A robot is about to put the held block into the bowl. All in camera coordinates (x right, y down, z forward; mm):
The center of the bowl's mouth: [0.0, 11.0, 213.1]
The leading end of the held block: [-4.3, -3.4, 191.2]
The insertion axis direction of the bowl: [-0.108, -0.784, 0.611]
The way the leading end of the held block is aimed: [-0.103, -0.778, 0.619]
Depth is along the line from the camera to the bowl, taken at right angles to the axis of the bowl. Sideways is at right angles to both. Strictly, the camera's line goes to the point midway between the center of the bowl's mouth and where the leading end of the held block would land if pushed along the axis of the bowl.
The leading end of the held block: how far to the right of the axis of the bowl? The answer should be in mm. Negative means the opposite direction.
-2.7

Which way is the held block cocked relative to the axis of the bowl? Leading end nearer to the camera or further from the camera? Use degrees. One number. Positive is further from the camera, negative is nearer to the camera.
0.6

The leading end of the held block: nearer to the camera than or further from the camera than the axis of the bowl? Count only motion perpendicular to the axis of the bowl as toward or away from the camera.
nearer
